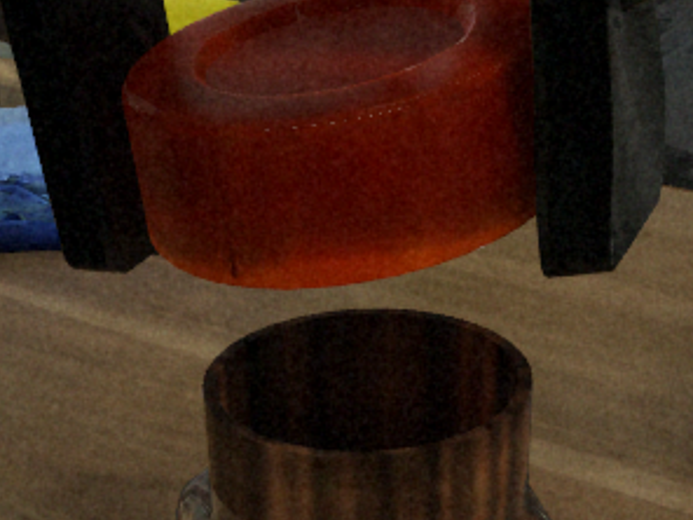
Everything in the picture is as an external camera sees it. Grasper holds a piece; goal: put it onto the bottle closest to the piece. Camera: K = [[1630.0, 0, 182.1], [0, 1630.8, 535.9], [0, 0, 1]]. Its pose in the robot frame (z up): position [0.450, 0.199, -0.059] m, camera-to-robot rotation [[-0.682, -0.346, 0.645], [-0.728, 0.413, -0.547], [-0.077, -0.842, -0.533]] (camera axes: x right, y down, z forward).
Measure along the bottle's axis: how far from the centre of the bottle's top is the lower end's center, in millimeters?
23 mm
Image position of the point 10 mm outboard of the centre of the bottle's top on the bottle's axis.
(364, 295)
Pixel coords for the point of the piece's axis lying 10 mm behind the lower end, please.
(341, 98)
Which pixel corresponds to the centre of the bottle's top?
(365, 376)
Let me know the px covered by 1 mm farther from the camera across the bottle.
4.0
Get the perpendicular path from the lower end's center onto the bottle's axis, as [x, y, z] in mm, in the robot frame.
[0.6, -1.7, 0.0]
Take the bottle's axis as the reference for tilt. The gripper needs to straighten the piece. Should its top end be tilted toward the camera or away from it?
away
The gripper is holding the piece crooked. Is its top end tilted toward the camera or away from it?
toward
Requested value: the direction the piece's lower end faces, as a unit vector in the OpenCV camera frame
[0.21, 0.81, 0.55]
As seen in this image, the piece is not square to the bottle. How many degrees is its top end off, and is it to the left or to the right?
7 degrees, to the left
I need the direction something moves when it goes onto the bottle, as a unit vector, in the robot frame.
[0.00, 0.00, -1.00]
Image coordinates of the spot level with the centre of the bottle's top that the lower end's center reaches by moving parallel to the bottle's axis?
(359, 383)
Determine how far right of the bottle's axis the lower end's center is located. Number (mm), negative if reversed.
-1
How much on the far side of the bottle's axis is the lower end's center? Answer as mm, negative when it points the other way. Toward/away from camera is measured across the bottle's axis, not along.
-2
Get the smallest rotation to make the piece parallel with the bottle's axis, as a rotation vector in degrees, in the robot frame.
[7, -4, 0]
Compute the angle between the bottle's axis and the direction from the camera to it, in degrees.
63
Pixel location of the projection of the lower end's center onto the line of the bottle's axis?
(361, 184)
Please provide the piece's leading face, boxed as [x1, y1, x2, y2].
[149, 105, 570, 290]
